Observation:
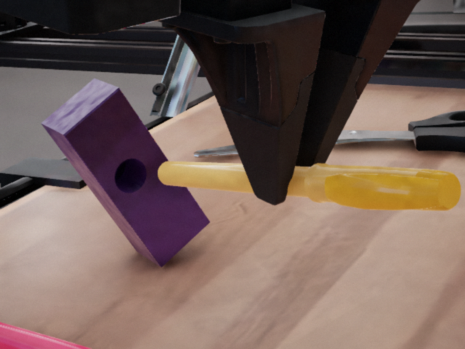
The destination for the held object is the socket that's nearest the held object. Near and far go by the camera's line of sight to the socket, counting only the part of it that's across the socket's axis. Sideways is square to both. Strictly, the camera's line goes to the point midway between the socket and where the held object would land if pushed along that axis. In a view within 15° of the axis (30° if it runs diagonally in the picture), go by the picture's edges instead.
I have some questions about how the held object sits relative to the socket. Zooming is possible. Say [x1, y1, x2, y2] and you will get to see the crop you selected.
[120, 90, 260, 230]
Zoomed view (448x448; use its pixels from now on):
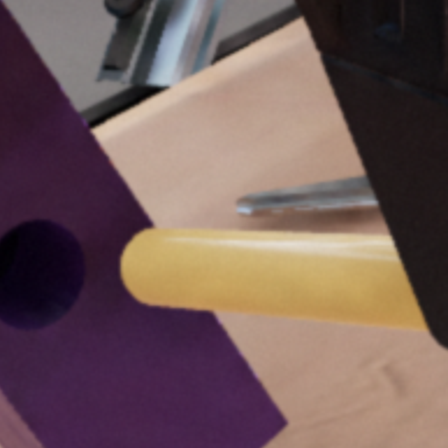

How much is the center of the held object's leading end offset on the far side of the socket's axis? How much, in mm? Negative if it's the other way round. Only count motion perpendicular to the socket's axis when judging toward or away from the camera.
+2

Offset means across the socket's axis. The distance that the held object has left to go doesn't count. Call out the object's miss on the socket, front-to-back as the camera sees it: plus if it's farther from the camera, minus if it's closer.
+2 mm

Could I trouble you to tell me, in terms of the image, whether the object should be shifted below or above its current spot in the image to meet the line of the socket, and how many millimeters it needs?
Below, 7 mm

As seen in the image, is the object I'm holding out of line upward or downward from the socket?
upward

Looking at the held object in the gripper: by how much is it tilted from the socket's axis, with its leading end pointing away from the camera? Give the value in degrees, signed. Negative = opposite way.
-1

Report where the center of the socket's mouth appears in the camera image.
[34, 275]

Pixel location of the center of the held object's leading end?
[147, 265]

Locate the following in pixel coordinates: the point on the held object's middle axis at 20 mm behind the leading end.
[249, 272]

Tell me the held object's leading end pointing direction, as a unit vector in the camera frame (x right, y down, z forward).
[-0.63, -0.04, 0.78]

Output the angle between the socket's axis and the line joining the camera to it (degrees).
31

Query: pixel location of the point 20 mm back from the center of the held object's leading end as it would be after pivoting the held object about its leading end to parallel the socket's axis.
[232, 307]

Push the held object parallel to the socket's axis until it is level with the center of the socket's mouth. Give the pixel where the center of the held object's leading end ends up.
[72, 229]
